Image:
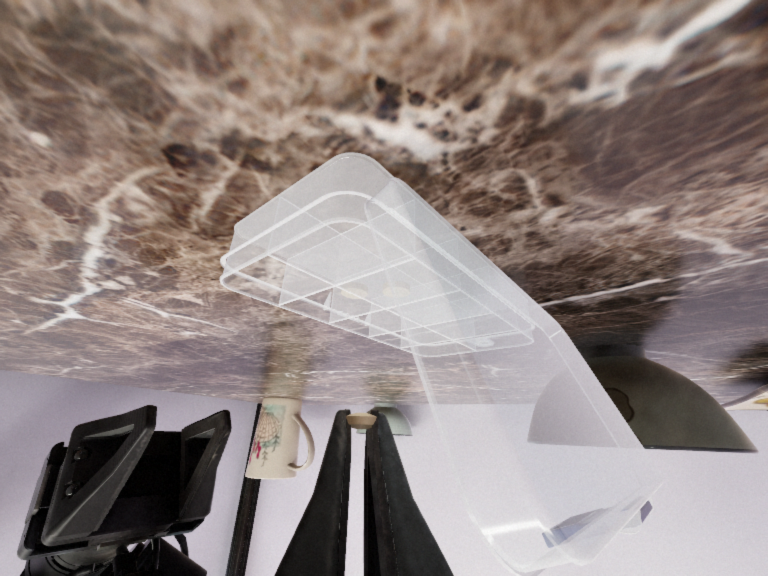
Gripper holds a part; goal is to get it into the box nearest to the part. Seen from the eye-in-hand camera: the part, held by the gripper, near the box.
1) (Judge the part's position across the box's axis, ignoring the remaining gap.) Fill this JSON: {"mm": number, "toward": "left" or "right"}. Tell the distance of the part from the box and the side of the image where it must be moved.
{"mm": 3.8, "toward": "right"}
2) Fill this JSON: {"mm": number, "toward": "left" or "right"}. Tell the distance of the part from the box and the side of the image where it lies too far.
{"mm": 3.8, "toward": "left"}
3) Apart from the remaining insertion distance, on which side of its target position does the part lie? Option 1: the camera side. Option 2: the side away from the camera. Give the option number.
1
